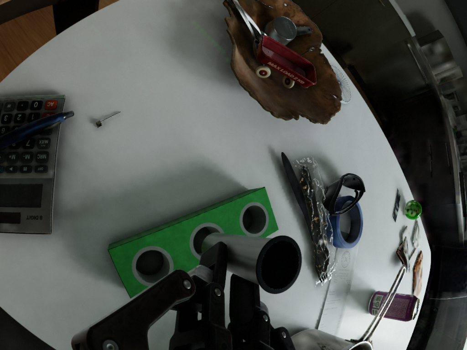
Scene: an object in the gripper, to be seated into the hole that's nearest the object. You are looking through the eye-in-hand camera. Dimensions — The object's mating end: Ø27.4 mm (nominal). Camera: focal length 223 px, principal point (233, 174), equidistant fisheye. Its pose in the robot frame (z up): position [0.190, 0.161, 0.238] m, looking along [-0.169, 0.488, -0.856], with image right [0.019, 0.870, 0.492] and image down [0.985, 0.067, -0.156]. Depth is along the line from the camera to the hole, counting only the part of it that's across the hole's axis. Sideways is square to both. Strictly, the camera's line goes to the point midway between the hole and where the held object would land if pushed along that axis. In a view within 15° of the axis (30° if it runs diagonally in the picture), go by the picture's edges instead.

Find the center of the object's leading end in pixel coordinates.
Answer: (215, 247)
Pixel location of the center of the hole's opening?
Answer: (208, 242)
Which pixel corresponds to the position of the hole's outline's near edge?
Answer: (194, 237)
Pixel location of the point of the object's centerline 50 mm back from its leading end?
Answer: (248, 257)
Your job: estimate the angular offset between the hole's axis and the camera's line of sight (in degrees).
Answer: 24°
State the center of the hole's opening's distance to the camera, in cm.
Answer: 22.3 cm
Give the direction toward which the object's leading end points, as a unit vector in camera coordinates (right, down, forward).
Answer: [-0.50, 0.16, 0.85]
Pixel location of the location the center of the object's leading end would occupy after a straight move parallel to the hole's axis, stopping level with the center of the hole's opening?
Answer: (202, 243)
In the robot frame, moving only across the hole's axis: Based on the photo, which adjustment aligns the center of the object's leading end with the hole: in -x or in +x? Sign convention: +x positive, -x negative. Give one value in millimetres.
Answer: -0.8
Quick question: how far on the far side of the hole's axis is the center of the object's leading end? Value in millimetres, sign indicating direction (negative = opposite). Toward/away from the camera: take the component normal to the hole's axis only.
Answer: -6.1
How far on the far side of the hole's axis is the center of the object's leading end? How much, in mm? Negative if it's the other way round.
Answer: -6.1
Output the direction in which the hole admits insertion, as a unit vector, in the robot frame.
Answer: [0.00, 0.00, -1.00]
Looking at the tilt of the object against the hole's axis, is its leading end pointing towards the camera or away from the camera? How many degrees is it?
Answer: 0°
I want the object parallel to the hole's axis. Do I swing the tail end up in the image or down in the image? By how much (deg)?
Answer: 0°
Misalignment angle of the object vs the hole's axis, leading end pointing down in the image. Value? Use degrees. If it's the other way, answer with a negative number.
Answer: 0
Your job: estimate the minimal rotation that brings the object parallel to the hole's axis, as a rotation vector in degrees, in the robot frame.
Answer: [0, 0, 0]
